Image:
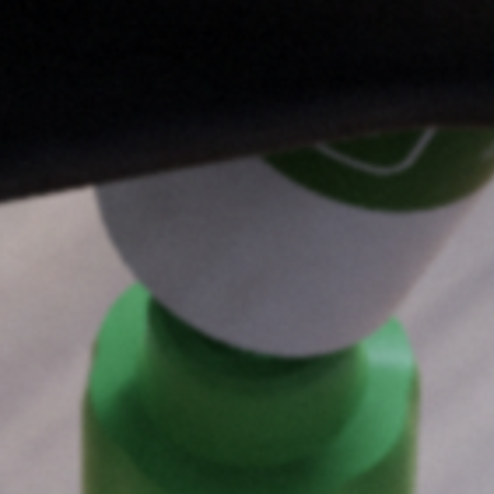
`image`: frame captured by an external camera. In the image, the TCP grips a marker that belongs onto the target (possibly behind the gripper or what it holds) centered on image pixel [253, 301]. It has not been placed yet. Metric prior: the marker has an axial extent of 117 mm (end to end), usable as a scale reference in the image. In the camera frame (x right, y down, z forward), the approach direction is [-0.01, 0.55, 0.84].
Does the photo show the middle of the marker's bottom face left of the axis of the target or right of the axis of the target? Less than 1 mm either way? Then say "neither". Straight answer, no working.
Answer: neither

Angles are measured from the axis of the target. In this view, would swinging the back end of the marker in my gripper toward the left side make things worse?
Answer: No

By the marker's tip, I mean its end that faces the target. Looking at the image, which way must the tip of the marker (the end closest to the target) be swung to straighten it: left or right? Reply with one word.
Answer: right

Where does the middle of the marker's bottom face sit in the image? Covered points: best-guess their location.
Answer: (252, 213)

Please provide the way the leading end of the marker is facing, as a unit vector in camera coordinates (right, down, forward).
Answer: [-0.35, 0.50, 0.79]

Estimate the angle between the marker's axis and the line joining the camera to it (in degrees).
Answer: 39.7

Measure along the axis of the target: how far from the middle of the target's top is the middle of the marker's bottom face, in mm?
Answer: 8 mm

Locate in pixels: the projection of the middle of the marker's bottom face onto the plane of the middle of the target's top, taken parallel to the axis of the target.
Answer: (250, 301)

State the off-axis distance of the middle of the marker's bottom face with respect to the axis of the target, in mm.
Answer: 0
